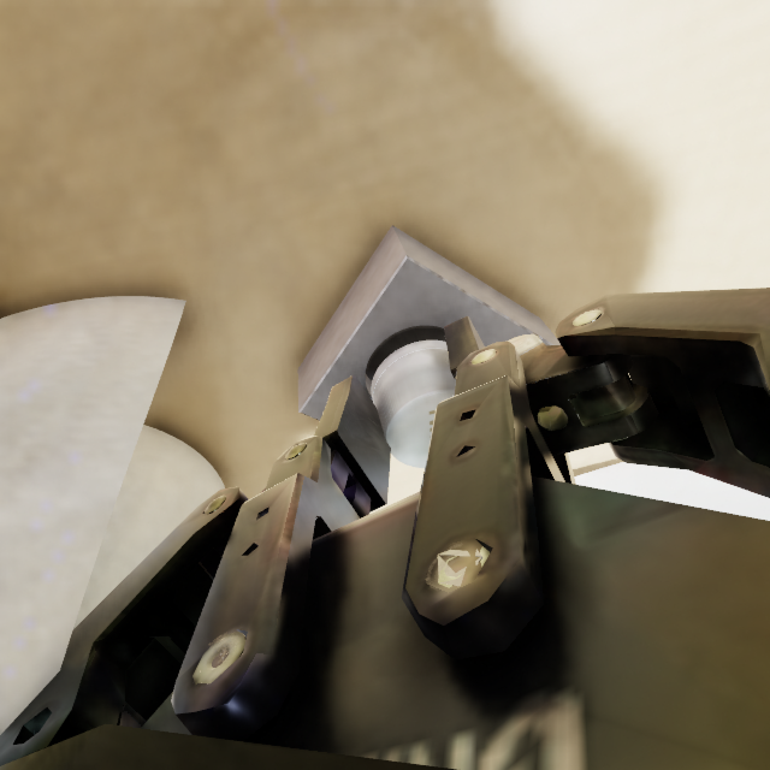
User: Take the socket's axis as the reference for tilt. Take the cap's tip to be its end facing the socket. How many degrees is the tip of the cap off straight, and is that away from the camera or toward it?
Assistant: 3°, toward the camera

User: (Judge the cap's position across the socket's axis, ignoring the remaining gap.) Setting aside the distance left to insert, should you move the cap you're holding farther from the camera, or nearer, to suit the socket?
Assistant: Nearer

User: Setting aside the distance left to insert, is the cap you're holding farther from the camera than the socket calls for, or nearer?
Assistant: Farther

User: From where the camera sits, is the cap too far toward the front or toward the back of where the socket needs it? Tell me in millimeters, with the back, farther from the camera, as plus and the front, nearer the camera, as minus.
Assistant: +1.1 mm
